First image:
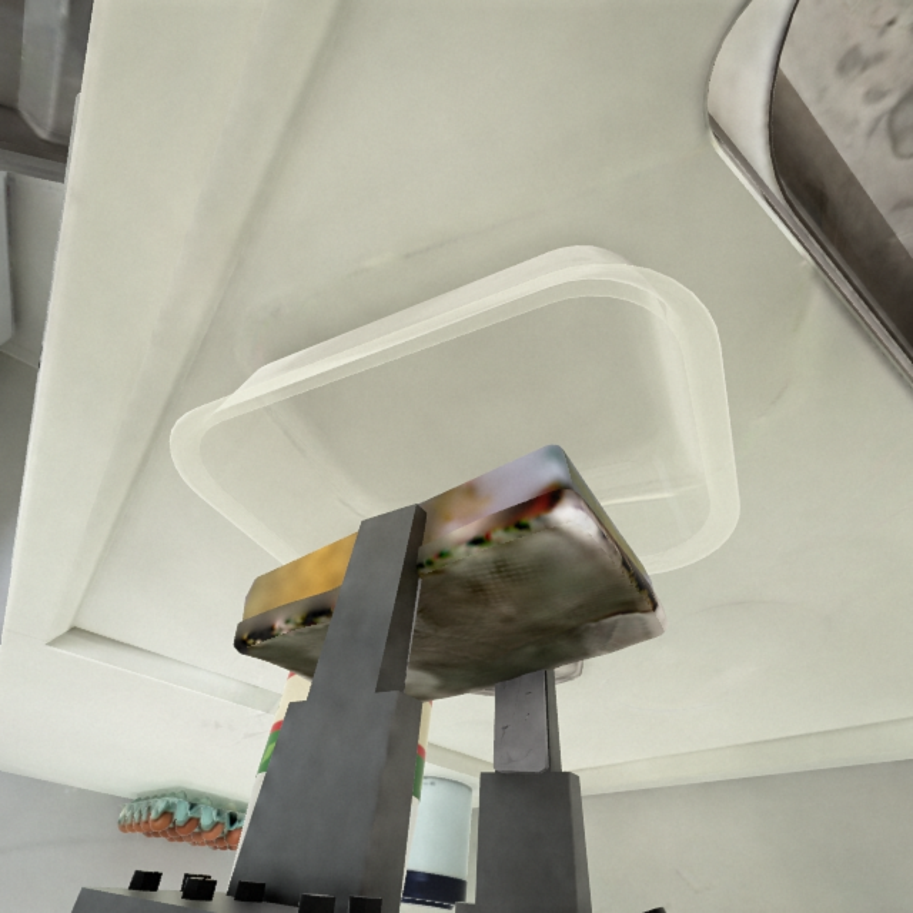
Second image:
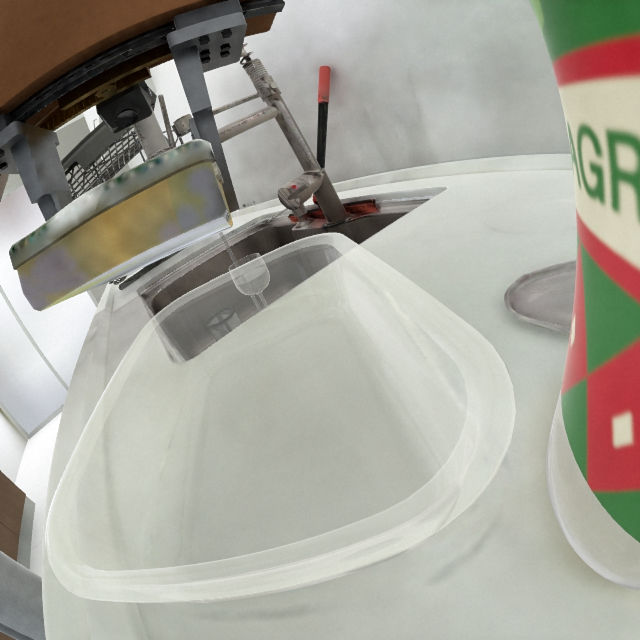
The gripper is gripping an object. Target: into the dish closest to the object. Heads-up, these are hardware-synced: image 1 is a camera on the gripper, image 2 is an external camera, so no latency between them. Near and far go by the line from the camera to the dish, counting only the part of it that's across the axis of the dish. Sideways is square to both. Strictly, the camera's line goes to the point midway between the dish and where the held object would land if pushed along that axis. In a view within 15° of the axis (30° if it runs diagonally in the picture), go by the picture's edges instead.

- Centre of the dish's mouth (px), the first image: (448,502)
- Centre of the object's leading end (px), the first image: (453,570)
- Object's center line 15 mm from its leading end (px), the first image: (456,620)
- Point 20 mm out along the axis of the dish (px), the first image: (441,550)
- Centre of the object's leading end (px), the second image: (158,255)
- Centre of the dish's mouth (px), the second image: (223,332)
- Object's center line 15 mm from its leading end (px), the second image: (144,219)
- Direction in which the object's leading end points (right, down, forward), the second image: [0.32, 0.89, 0.33]
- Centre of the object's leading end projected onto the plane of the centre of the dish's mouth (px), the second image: (202,330)
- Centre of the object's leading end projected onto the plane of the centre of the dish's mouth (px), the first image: (465,475)

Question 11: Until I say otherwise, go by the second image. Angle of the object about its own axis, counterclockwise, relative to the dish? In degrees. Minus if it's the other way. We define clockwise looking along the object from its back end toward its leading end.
6

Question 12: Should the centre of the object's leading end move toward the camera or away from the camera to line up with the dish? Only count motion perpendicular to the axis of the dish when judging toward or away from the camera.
Toward

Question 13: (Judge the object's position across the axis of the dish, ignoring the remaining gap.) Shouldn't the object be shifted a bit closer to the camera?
Yes

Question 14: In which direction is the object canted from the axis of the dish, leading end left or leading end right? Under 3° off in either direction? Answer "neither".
Left

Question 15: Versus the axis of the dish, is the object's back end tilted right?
Yes

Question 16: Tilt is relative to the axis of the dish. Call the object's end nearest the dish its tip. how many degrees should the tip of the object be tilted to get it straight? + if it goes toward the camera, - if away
-7°

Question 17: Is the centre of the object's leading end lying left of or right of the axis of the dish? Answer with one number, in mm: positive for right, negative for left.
-6.6

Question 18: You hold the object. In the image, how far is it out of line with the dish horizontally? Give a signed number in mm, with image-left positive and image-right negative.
+6.6 mm

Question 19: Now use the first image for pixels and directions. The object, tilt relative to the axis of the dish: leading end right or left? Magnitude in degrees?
9° left

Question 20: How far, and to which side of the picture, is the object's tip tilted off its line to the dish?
9° to the left
